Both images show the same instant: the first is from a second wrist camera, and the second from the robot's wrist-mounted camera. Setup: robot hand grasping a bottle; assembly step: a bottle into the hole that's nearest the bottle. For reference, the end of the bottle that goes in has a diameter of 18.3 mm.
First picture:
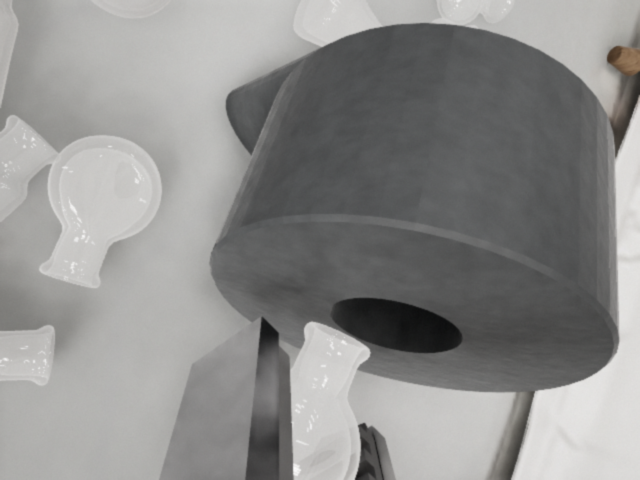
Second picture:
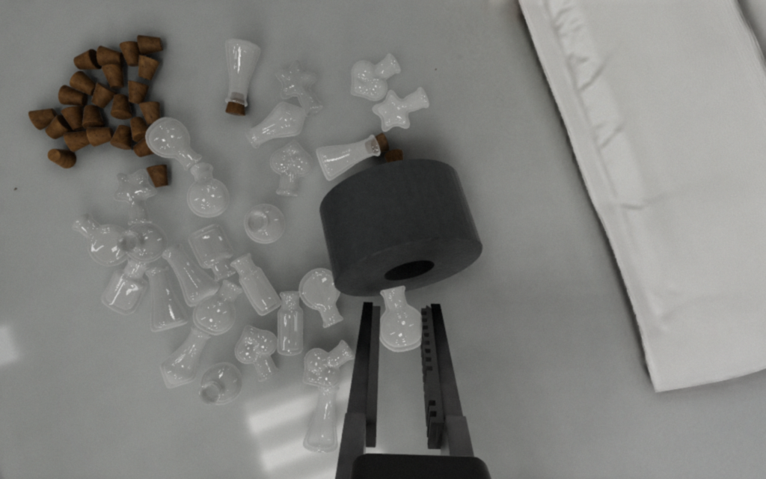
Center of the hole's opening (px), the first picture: (394, 327)
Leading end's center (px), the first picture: (339, 335)
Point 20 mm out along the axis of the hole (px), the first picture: (366, 467)
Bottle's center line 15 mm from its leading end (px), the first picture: (294, 437)
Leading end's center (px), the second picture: (392, 287)
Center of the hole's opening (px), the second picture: (409, 270)
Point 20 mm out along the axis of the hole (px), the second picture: (422, 320)
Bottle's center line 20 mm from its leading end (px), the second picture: (404, 339)
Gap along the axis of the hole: 4 mm
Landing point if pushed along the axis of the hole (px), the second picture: (389, 277)
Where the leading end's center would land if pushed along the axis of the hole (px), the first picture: (346, 307)
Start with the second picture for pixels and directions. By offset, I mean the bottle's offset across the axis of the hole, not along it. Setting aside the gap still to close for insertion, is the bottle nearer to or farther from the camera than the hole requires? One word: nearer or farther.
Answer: farther
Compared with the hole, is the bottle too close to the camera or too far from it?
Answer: Too far
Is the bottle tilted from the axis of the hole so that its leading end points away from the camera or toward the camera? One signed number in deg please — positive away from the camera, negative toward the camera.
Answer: -15
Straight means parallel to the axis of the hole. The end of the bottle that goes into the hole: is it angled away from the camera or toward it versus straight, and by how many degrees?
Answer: Toward the camera, 15°
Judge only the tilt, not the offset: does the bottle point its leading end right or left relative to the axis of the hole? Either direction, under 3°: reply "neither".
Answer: neither
